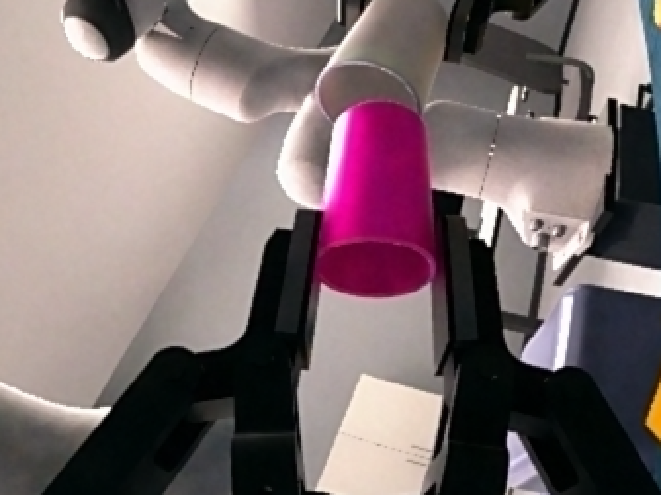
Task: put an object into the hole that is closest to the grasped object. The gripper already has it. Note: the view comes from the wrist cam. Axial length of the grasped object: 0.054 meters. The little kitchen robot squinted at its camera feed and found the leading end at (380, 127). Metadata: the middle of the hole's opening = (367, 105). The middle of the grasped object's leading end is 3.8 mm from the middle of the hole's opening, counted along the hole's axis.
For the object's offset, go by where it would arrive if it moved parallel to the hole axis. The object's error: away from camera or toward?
Away from the camera.
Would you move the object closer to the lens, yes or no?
Yes
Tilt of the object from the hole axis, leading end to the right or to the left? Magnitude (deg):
left, 15 degrees
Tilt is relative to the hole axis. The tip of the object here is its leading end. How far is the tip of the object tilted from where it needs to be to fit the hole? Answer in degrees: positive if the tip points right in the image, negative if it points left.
-15°
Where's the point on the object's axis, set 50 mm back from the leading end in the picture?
(376, 264)
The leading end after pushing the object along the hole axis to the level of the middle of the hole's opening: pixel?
(384, 119)
